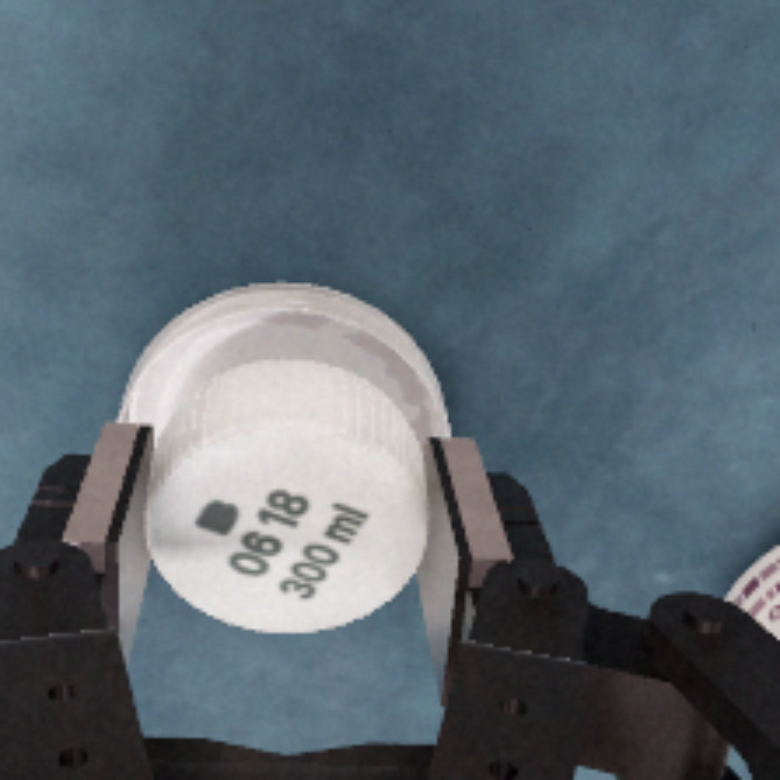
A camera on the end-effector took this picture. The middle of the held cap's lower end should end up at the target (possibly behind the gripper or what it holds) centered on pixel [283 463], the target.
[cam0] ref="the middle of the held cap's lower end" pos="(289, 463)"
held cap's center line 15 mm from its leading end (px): (287, 529)
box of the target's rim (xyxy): [118, 311, 446, 596]
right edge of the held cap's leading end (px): (416, 465)
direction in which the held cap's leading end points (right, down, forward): [-0.02, -0.62, 0.79]
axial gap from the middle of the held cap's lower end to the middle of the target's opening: 26.7 mm
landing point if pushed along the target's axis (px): (289, 385)
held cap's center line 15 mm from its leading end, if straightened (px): (288, 515)
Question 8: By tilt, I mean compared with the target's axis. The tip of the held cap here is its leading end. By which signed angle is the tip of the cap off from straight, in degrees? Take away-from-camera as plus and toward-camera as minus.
-9°
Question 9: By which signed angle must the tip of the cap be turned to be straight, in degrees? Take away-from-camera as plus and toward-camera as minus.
+9°
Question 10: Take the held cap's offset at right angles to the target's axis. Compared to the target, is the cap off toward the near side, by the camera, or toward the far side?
Toward the near side, 15.4 mm.
